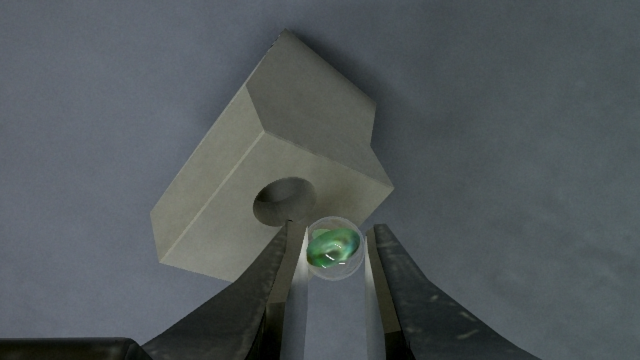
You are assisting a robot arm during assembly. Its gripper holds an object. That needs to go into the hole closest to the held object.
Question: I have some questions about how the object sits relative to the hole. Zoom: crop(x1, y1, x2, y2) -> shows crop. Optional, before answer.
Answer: crop(200, 160, 400, 360)
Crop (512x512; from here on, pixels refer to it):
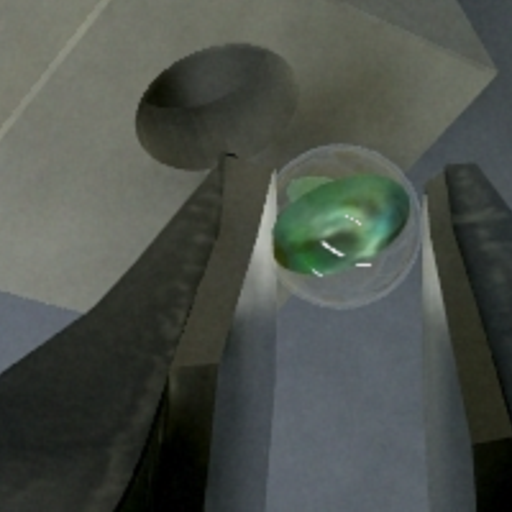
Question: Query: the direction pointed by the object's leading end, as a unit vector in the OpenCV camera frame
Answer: [-0.32, -0.69, 0.66]
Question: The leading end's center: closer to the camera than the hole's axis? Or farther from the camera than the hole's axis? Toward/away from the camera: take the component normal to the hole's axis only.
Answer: Farther
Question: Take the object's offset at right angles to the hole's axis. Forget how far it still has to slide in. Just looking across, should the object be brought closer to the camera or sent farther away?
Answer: closer
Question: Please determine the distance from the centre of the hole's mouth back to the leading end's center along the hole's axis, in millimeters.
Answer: 4.6
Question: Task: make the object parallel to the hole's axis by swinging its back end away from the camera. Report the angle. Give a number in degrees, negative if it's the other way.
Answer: -3.6
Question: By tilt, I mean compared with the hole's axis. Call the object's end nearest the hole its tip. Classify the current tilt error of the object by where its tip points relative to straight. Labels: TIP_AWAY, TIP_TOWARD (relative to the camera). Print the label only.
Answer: TIP_TOWARD
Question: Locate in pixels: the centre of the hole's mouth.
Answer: x=218, y=109
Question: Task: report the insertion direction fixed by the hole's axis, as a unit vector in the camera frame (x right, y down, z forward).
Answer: [-0.30, -0.64, 0.70]
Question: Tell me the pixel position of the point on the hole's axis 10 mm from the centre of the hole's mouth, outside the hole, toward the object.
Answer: x=250, y=189
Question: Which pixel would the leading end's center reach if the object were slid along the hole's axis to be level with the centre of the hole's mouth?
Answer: x=299, y=131
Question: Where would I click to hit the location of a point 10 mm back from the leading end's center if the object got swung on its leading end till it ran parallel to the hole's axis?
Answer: x=351, y=248
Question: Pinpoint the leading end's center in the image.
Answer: x=314, y=166
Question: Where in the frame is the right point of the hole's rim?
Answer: x=296, y=76
